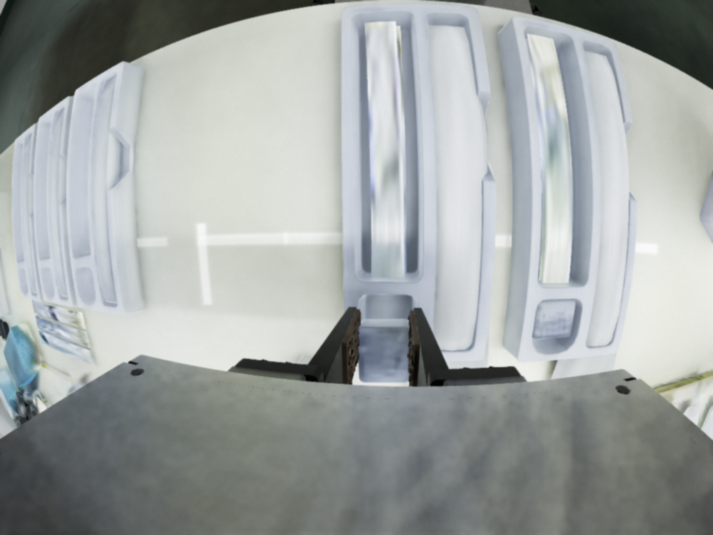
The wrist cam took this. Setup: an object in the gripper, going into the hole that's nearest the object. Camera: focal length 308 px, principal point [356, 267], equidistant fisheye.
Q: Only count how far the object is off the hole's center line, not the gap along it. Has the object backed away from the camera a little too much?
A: Yes

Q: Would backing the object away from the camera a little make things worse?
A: Yes

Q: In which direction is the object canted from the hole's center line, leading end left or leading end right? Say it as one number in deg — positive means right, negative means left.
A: 0

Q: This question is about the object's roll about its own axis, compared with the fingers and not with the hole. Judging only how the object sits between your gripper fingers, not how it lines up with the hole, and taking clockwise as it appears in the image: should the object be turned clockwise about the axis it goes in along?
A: Yes

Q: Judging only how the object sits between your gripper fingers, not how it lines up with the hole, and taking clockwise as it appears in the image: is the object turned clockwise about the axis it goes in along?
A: No

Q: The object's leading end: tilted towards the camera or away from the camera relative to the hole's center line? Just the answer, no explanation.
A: away

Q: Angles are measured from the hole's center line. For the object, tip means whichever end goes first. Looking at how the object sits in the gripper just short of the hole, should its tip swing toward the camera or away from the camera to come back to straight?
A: Its tip should swing 4° toward the camera.
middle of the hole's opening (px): [387, 322]
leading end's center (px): [385, 345]
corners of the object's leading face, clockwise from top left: [360, 318], [409, 318], [409, 369], [362, 369]
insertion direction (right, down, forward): [0.14, -0.18, 0.97]
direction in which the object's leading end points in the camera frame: [0.13, -0.10, 0.99]
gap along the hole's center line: 17.9 mm
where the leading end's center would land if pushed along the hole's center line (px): [386, 333]
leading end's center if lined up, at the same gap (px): [386, 333]
